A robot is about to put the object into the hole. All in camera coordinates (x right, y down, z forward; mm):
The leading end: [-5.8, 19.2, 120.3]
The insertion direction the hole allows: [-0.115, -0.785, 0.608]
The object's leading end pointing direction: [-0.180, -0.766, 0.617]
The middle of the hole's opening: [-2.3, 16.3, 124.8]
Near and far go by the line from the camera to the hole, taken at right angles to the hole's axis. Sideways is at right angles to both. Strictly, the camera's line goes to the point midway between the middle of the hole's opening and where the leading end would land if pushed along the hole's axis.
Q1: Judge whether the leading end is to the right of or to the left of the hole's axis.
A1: left

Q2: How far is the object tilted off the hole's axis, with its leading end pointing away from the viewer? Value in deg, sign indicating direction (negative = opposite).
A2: 1.0

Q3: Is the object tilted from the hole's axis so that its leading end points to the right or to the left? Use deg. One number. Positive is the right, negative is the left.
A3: -3.8

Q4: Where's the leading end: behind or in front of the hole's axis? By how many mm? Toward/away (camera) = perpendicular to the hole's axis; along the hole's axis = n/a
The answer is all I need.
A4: 1.9 mm in front
